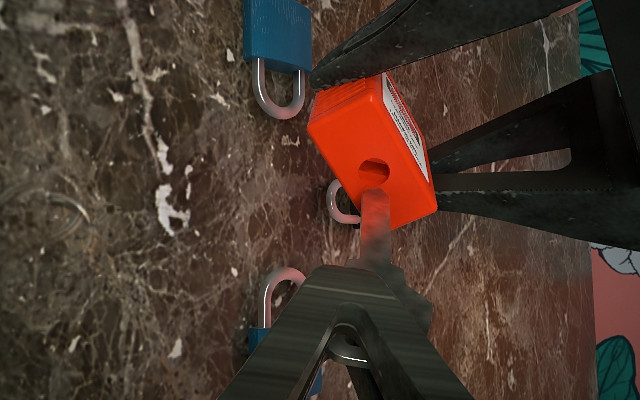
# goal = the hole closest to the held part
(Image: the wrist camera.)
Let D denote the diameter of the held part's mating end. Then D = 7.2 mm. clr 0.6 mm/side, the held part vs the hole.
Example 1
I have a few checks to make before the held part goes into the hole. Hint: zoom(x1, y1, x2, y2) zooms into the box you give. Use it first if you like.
zoom(290, 90, 450, 250)
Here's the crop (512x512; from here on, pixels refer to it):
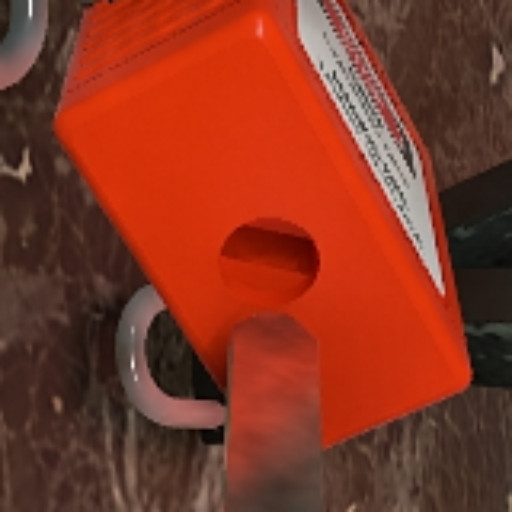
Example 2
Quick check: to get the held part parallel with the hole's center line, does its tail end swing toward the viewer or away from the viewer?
Toward
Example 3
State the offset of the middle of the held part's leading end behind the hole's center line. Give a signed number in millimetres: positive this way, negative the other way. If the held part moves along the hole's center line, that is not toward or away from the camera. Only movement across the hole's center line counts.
4.8
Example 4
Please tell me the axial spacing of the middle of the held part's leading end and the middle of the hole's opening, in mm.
1.6 mm
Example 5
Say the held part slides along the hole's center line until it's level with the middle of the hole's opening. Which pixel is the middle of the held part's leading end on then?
[274, 312]
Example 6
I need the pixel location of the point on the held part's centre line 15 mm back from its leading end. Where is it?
[273, 434]
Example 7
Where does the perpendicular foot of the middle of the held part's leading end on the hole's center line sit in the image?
[269, 271]
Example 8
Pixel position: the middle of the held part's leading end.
[274, 322]
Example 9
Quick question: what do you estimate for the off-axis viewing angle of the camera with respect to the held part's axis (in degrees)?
35°
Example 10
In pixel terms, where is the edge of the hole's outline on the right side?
[320, 262]
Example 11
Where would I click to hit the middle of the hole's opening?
[269, 262]
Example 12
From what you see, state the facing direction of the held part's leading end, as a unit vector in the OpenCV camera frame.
[0.09, -0.58, 0.81]
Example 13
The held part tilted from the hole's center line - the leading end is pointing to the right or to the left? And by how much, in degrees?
0°
